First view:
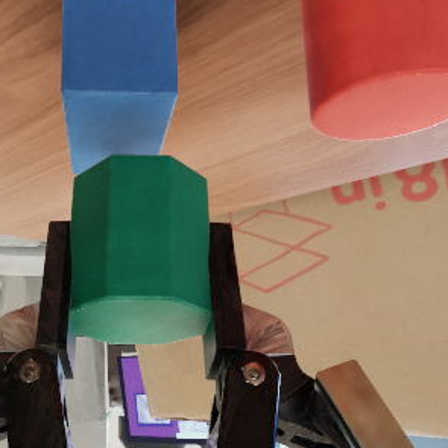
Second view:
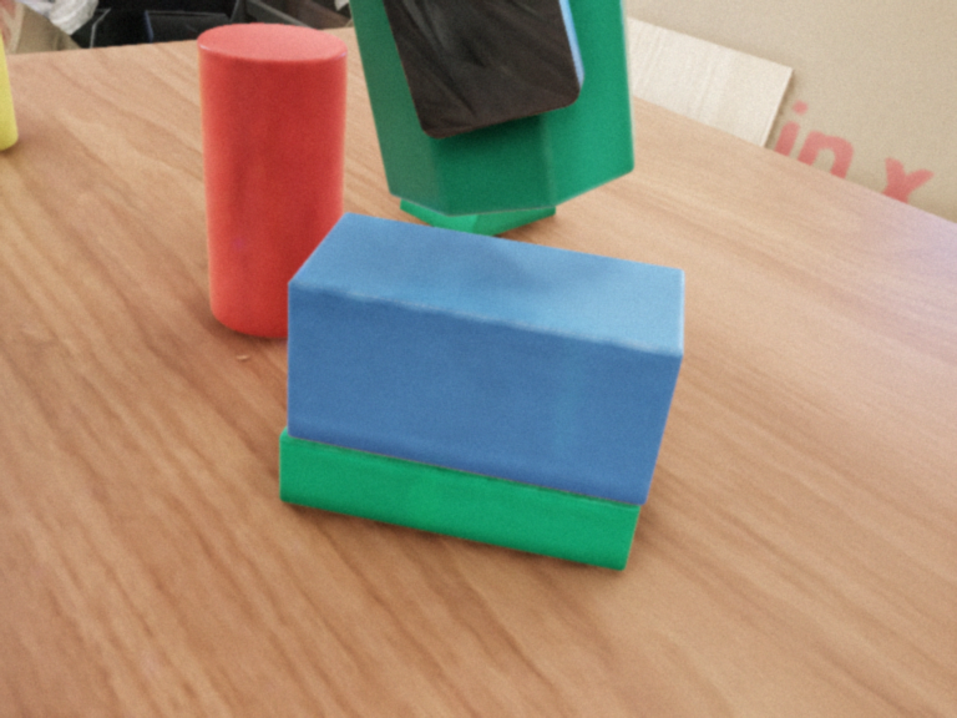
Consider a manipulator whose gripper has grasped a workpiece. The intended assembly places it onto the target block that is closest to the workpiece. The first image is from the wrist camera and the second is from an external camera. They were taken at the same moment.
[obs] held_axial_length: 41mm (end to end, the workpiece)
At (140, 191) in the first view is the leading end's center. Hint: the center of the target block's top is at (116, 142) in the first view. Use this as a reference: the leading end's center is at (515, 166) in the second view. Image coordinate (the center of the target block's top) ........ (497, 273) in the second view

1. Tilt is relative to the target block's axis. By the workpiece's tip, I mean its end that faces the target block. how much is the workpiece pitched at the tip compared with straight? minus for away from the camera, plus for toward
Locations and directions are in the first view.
-14°
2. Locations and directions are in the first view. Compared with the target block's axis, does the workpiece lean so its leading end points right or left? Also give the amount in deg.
right, 1°
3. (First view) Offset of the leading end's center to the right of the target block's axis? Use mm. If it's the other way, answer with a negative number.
7
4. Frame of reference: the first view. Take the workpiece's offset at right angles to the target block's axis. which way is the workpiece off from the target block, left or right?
right
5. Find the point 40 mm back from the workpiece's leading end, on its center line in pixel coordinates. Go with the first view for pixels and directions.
(140, 322)
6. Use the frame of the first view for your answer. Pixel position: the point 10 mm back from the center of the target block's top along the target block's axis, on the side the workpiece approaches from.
(116, 173)
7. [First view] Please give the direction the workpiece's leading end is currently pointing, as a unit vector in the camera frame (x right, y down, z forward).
[0.00, -0.89, 0.46]
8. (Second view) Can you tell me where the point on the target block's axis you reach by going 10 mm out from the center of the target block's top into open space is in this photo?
(504, 215)
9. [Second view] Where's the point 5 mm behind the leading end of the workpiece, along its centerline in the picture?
(510, 135)
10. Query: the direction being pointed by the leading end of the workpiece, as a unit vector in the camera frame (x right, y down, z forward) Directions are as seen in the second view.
[0.15, 0.85, 0.50]
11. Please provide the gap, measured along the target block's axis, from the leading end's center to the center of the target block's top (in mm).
15 mm
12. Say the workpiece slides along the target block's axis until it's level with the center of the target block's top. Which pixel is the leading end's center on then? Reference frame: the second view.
(504, 255)
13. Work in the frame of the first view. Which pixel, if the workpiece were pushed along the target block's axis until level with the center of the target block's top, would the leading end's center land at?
(139, 142)
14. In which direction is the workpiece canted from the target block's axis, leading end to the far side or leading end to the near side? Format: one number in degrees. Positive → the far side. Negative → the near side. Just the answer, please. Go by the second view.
0
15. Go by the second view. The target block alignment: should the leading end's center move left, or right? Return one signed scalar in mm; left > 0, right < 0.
1
